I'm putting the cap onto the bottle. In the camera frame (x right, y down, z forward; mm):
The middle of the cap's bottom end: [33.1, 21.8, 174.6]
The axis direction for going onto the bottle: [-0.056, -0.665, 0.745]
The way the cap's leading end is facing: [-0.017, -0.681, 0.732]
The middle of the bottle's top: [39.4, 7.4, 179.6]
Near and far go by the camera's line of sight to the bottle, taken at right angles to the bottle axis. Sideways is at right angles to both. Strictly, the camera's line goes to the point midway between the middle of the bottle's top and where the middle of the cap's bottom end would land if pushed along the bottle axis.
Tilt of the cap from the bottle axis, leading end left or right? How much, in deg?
right, 2.5 degrees
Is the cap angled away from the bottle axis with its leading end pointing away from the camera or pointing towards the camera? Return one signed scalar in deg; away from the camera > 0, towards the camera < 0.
-0.4
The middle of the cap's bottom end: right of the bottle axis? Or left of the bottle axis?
left
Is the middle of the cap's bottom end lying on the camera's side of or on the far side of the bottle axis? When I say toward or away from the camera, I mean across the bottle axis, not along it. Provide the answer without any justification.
far side
